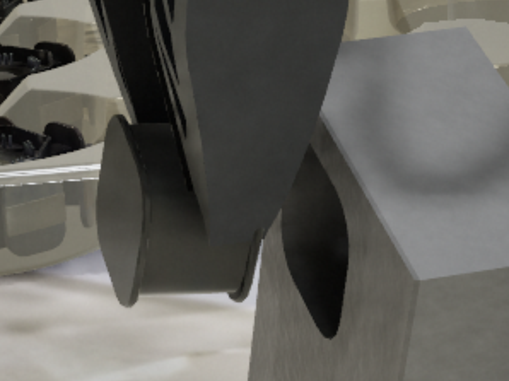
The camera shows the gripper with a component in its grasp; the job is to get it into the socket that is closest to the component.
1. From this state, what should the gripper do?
Tilt the component's rear end 6 deg toward the bottom of the picture, pivoting on its leading end. Shift the component 7 mm toward the bottom of the picture and 9 mm away from the viewer. Then slide it straight in.
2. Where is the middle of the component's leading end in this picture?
x=242, y=205
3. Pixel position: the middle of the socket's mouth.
x=313, y=236
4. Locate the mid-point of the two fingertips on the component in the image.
x=175, y=225
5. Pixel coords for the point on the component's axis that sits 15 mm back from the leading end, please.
x=154, y=209
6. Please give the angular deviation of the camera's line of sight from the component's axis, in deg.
72 deg
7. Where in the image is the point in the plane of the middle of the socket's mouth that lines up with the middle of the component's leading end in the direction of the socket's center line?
x=324, y=194
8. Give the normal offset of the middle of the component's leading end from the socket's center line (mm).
11 mm
